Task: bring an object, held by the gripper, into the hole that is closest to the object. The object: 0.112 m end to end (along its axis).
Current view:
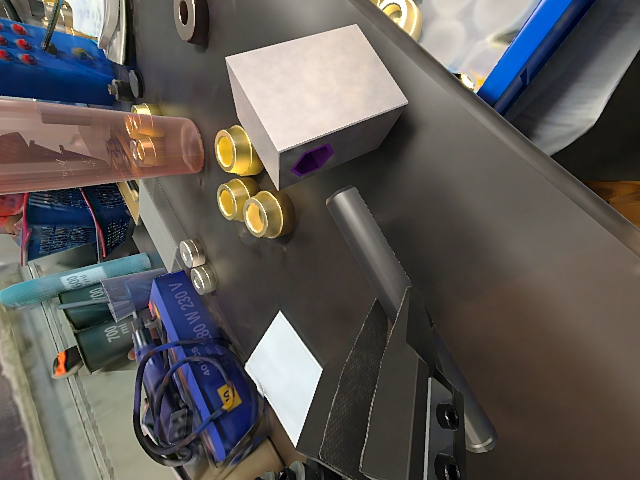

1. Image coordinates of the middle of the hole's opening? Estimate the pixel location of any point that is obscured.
(312, 161)

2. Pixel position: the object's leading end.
(340, 193)

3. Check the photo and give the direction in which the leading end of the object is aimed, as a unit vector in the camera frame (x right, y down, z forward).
[-0.47, -0.87, 0.14]

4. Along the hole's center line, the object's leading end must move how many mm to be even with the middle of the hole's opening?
20 mm

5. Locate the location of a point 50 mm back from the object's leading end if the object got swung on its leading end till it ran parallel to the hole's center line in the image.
(398, 293)

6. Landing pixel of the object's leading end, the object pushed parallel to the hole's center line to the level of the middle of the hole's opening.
(318, 157)

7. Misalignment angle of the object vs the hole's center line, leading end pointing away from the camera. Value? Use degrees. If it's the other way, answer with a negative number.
1

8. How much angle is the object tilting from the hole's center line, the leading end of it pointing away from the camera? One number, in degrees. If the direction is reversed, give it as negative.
1
